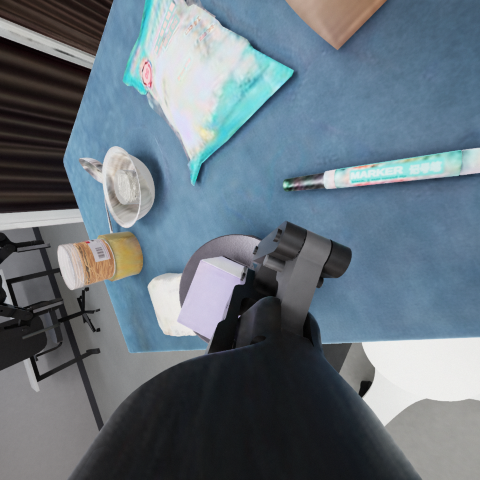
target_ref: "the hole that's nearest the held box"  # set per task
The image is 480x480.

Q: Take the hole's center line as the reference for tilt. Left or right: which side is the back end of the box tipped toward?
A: Left

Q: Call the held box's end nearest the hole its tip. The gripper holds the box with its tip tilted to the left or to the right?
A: The tip is tilted to the right.

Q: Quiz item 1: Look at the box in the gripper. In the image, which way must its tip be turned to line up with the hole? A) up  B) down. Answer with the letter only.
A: B

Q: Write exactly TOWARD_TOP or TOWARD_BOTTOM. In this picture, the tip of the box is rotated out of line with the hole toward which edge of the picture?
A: TOWARD_TOP

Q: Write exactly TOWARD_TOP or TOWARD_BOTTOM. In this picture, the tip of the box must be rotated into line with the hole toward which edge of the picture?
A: TOWARD_BOTTOM
